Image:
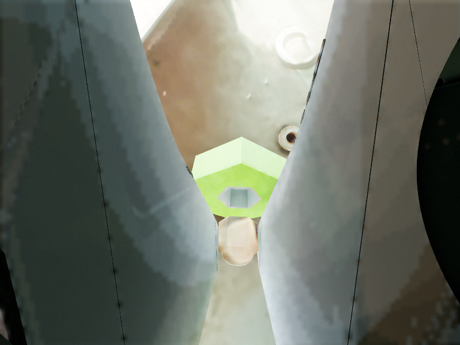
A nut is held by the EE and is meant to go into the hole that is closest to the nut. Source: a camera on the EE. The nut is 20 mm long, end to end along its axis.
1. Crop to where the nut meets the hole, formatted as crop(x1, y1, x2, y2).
crop(190, 160, 320, 290)
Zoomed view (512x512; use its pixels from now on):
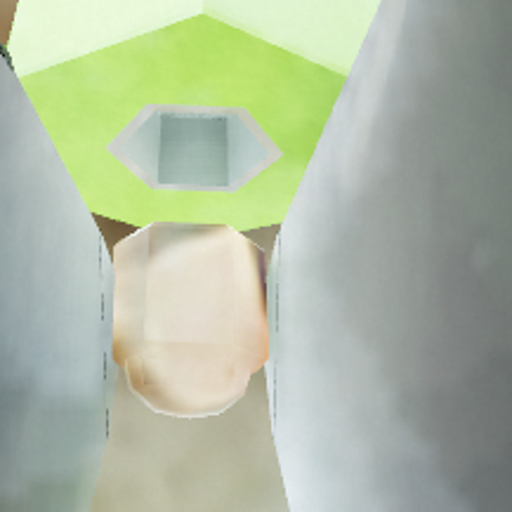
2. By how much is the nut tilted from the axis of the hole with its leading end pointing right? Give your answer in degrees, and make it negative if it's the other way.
0
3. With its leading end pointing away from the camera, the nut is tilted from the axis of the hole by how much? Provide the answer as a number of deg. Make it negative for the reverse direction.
-8
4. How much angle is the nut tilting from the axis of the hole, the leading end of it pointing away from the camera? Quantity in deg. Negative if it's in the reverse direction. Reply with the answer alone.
-8
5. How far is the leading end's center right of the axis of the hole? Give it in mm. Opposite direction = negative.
-0.3
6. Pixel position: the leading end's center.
(189, 240)
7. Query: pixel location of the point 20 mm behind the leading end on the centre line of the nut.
(186, 412)
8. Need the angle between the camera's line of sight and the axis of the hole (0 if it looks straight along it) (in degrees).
58 degrees
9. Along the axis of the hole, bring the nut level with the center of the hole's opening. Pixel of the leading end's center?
(191, 150)
